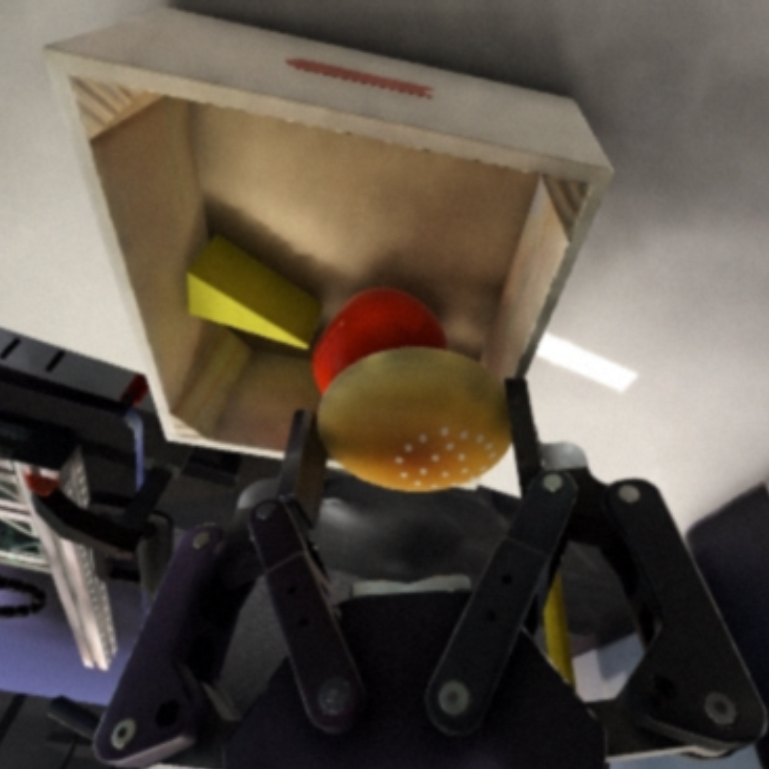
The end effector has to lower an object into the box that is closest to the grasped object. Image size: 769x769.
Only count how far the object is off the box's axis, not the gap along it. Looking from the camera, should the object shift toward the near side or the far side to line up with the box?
Near side
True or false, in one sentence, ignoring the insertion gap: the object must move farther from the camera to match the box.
False, it must not move farther from the camera.
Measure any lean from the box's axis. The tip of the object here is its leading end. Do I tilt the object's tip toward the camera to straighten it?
No.
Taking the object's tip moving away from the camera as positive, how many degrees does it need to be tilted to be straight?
2°
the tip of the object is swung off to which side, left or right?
left
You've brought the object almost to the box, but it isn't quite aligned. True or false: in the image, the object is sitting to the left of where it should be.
False
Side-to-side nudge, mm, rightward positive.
-34 mm
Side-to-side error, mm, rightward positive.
34 mm
